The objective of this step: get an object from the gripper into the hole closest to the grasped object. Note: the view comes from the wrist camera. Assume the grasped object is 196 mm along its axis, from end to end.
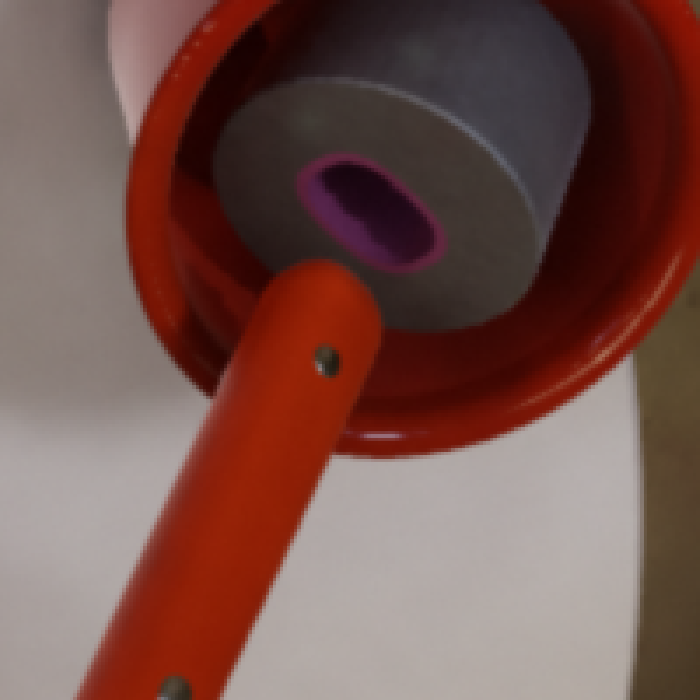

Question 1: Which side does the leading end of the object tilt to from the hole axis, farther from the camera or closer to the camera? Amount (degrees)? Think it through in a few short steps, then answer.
If it were straight, the object would be seen about 52° from end-on
It's seen about 53° from end-on
Its rear end leans 53 - 52 = 1° farther from the camera, so its leading end points closer to the camera
Answer: 1° closer

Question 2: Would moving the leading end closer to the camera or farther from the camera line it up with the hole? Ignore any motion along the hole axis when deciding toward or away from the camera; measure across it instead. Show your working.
Leading end at (341, 276), hole at (371, 214)
Gap along the axis ≈ 14.6 mm
Pushed straight in, it lands at (374, 207)
Its miss has a component of 8.1 px closer to the camera
Scale that way ≈ 4.31 px/mm
Offset = 8.1 / 4.31 = 1.9 mm
Answer: Farther

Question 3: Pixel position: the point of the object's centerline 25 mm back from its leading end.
(279, 411)

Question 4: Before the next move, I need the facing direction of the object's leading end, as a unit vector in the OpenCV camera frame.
[0.32, -0.67, 0.67]
